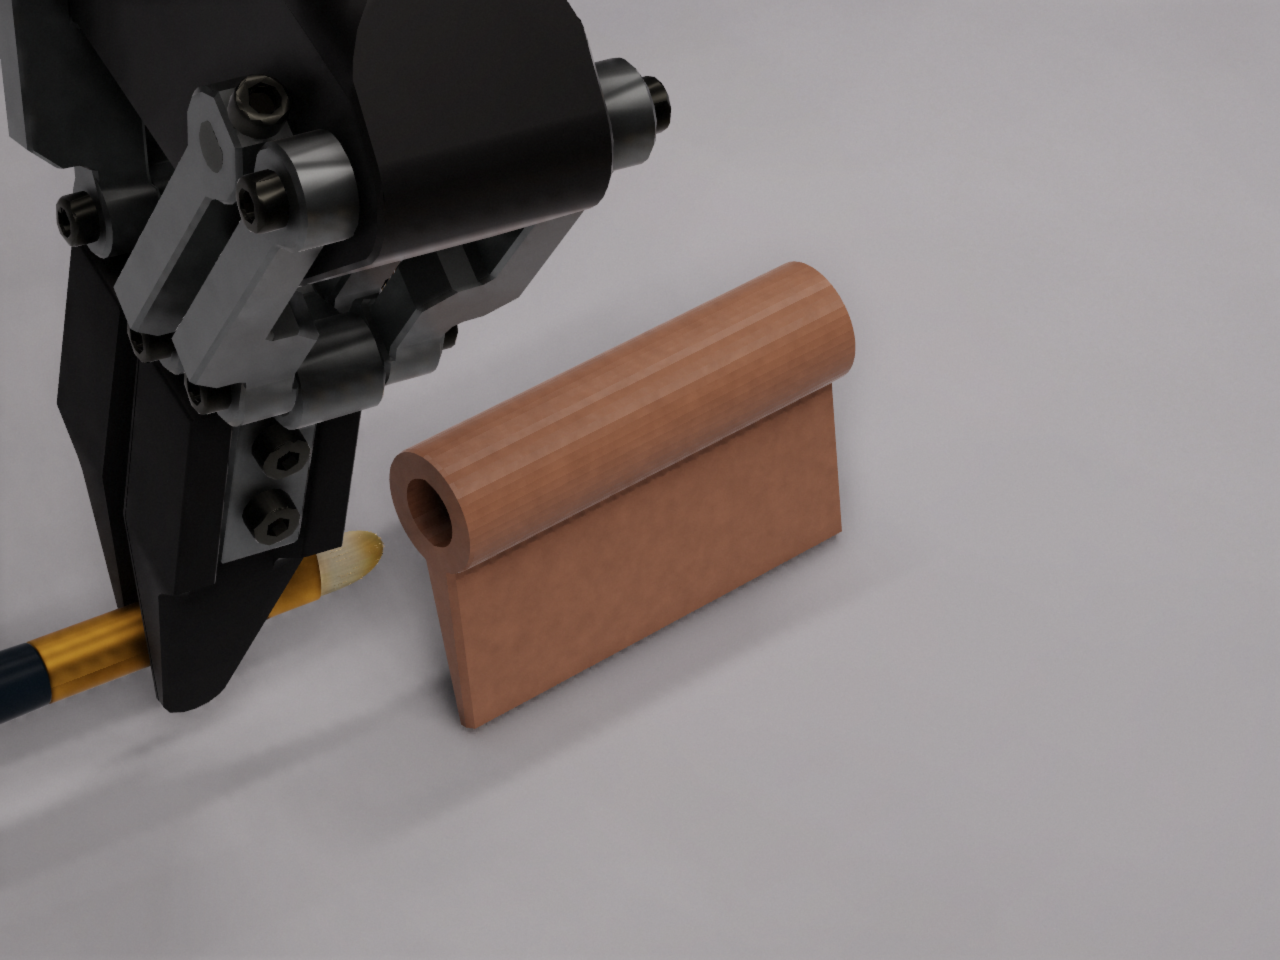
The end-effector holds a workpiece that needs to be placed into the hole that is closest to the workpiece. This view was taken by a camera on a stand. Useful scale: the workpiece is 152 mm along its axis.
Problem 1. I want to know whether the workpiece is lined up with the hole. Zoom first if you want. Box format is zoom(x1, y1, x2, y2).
zoom(290, 390, 490, 590)
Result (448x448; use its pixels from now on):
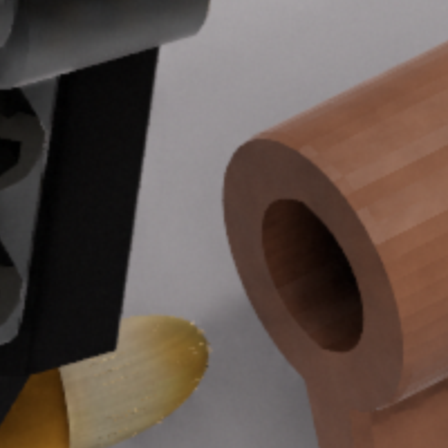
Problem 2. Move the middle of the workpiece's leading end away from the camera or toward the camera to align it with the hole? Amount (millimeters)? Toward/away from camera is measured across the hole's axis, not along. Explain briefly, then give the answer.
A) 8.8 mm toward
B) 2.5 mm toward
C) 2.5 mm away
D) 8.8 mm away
Leading end at [211, 345], hole at [312, 275]
Gap along the axis ≈ 2.5 mm
Pushed straight in, it lands at [250, 326]
Its miss has a component of 77.8 px away from the camera
Scale that way ≈ 8.88 px/mm
Offset = 77.8 / 8.88 = 8.8 mm
=> A
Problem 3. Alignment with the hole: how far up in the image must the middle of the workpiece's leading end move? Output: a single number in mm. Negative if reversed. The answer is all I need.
+0.9
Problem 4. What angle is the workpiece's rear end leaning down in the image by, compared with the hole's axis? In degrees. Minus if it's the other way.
-6
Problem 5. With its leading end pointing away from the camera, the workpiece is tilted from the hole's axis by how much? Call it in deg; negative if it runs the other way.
-5
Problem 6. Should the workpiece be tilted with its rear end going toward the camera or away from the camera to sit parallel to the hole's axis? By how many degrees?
Toward, 5 degrees
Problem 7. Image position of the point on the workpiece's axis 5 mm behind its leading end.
[126, 376]
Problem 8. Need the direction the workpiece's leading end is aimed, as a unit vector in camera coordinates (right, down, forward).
[0.85, -0.32, 0.43]
